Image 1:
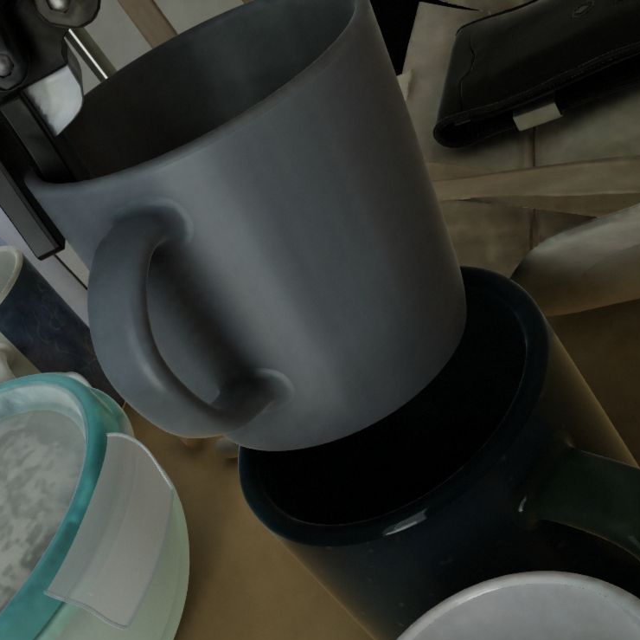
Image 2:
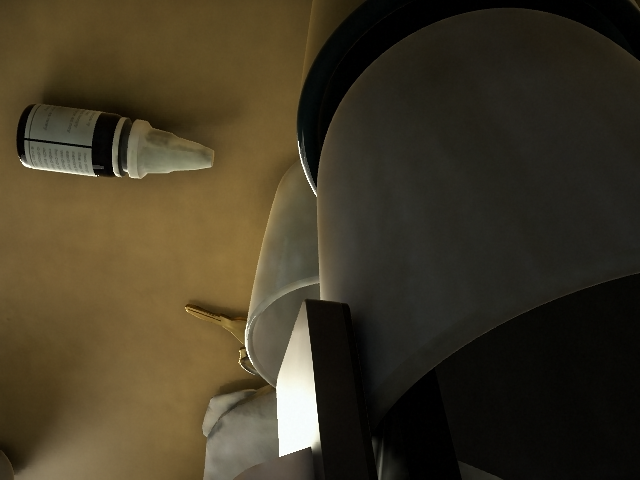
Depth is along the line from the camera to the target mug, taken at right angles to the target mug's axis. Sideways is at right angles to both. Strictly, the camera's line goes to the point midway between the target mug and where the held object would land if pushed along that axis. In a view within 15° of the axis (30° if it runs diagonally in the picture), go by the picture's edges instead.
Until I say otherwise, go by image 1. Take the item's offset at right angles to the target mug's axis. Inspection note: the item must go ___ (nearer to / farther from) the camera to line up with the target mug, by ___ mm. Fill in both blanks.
Nearer to, 5 mm
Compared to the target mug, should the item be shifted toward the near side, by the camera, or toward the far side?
Toward the near side, 5 mm.
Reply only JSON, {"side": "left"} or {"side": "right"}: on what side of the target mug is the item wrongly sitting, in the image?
{"side": "left"}
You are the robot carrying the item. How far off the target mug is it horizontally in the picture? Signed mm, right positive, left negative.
-3 mm
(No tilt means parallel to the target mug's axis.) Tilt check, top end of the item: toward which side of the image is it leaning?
Right
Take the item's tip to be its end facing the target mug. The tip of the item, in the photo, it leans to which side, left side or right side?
left
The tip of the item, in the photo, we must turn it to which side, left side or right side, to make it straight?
right
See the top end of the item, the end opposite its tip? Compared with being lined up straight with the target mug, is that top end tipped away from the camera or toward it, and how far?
Away from the camera, 2.6 degrees.
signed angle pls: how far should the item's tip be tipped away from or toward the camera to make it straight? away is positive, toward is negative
+2.6°
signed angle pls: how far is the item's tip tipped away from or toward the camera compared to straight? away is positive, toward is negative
-2.6°
